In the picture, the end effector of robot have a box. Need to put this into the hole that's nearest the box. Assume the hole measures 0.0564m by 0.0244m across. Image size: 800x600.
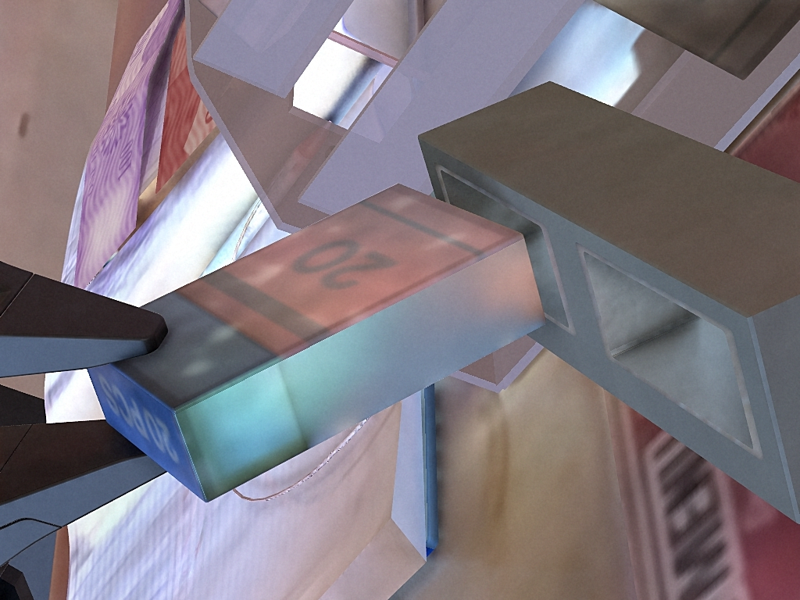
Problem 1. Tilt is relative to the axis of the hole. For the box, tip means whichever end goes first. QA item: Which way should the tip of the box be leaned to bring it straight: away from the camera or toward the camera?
The tip should be leaned 8° toward the camera.
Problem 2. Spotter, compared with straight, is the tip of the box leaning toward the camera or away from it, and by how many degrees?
Away from the camera, 8°
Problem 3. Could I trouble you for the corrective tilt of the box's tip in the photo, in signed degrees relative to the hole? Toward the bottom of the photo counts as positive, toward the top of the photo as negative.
+3°
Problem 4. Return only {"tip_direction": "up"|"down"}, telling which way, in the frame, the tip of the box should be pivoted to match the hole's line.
{"tip_direction": "down"}
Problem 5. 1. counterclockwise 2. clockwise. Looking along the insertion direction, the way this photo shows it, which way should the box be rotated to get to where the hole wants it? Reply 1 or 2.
1
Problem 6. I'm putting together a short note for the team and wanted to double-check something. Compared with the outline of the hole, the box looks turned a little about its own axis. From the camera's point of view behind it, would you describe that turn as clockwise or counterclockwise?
Clockwise
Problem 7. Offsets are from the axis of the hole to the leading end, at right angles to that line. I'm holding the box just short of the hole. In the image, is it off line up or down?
up
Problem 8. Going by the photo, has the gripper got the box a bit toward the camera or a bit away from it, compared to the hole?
A bit away from the camera, 4 mm.
